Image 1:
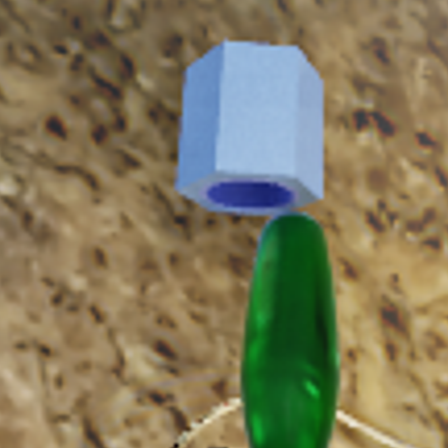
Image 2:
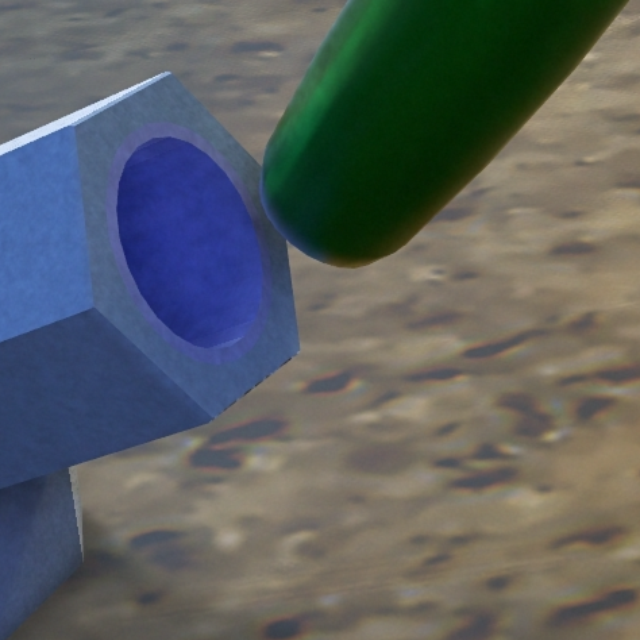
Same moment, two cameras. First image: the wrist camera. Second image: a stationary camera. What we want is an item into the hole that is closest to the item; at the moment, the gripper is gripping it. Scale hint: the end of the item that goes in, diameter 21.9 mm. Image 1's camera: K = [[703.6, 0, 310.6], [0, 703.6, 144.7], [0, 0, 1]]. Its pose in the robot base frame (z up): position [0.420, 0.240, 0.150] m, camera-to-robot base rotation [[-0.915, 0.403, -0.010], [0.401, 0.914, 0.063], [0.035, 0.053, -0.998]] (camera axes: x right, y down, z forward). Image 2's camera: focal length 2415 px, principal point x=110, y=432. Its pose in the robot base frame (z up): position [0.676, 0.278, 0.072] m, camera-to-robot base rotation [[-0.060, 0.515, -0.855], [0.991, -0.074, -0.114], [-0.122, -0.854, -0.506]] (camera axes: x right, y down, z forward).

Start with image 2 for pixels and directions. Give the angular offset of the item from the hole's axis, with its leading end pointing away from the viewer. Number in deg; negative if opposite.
8

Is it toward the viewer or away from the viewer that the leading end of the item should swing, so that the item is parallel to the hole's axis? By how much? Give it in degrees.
8° toward

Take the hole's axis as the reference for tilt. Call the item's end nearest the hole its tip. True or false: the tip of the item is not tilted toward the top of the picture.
True

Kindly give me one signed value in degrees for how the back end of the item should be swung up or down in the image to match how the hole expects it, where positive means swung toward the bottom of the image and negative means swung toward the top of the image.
+26°

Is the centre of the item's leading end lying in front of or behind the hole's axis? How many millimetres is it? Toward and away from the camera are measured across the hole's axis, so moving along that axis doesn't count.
13.3 mm behind

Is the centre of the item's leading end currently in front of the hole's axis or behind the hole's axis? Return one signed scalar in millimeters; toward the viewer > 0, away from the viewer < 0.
-13.3

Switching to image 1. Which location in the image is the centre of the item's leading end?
x=292, y=227

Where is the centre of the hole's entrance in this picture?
x=250, y=195

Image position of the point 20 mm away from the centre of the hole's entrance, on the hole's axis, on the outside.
x=246, y=266

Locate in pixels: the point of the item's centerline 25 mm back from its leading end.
x=291, y=299

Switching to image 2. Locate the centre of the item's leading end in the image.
x=315, y=222

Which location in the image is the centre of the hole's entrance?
x=191, y=242

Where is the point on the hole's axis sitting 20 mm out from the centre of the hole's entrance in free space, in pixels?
x=336, y=187

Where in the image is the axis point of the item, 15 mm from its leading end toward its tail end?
x=382, y=132

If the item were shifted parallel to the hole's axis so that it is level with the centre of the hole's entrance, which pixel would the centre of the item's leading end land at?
x=265, y=241

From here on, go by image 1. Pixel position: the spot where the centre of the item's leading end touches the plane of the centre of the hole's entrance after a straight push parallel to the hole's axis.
x=293, y=203

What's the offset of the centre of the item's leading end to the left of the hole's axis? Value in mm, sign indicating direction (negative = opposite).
-12.3

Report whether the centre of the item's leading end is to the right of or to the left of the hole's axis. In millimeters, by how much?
12.3 mm right
